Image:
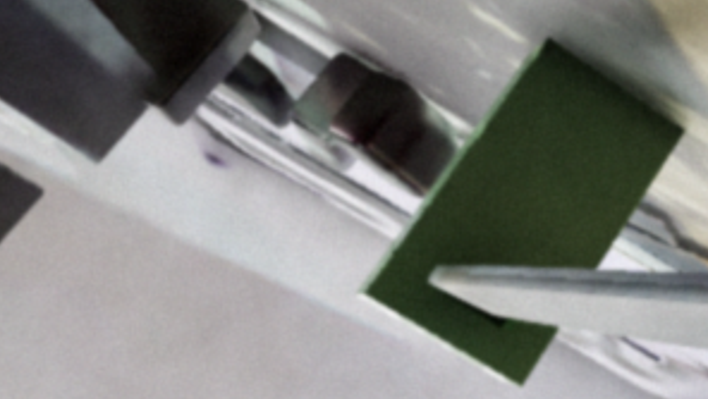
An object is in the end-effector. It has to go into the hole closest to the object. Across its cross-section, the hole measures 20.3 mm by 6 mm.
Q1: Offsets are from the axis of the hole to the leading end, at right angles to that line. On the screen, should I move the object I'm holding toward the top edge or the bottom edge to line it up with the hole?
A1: bottom
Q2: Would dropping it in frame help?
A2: Yes
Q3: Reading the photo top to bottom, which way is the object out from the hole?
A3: Toward the top
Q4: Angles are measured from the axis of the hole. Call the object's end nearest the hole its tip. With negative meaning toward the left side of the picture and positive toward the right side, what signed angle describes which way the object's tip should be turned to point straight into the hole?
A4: +6°
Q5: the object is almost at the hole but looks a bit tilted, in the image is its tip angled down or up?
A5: its tip is angled up.
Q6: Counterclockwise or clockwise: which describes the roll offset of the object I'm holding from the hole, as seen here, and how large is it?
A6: Counterclockwise, 5°.
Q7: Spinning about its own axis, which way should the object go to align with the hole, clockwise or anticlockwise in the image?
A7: It should go clockwise.
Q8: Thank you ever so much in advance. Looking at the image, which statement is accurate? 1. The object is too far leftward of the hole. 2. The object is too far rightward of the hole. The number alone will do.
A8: 1
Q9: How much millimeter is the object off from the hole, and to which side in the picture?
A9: 4.1 mm to the left
